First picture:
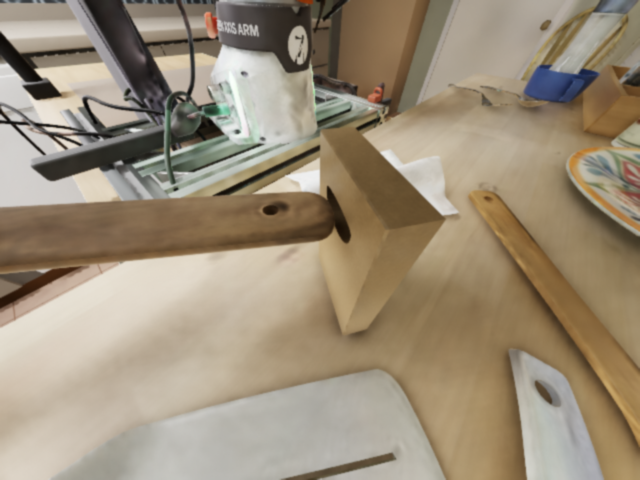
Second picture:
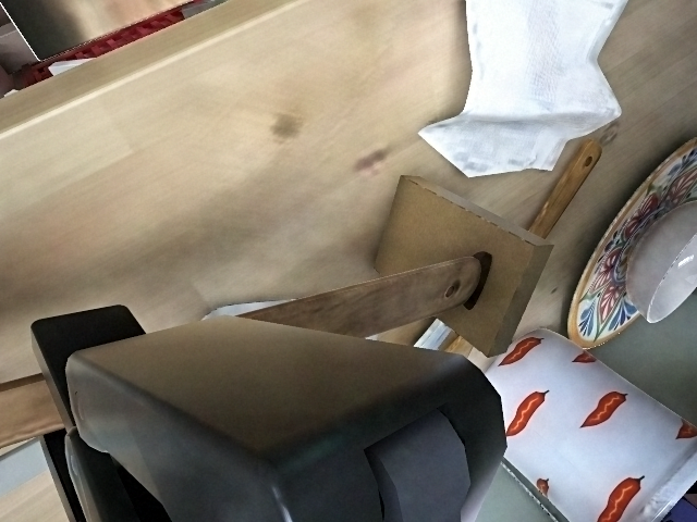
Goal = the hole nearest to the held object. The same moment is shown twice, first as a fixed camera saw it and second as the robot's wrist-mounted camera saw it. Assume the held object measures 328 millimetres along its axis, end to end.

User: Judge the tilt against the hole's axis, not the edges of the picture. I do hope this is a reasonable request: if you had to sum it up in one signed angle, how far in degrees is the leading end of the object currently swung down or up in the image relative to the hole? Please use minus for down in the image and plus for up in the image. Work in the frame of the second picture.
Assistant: +4°

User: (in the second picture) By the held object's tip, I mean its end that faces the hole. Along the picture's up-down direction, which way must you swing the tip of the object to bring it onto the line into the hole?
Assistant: Downward

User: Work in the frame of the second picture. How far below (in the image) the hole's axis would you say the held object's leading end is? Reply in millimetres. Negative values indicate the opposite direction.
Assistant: -0.5

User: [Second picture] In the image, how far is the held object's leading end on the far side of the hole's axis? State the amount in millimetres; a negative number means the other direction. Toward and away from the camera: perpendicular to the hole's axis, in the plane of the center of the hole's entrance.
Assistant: -0.4

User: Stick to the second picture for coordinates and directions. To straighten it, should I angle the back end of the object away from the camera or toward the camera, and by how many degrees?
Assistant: Away from the camera, 5 degrees

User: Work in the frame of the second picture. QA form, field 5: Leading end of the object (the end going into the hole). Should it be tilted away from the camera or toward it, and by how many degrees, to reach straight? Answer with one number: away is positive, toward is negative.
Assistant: -5°
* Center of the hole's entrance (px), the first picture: (336,215)
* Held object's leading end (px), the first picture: (329,215)
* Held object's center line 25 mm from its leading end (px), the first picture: (269,220)
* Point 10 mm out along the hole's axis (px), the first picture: (313,219)
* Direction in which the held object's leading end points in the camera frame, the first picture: [0.96, -0.11, 0.27]
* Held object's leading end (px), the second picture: (470,278)
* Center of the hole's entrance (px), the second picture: (473,278)
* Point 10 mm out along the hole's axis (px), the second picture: (460,280)
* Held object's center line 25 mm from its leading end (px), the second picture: (440,286)
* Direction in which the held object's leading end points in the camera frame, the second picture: [0.72, -0.13, 0.68]
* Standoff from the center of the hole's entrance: 2.9 mm
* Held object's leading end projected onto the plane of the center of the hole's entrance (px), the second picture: (473,277)
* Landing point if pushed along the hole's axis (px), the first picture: (336,214)

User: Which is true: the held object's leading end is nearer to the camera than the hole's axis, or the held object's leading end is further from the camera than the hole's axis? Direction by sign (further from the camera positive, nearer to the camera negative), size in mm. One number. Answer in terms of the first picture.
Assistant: 0.4
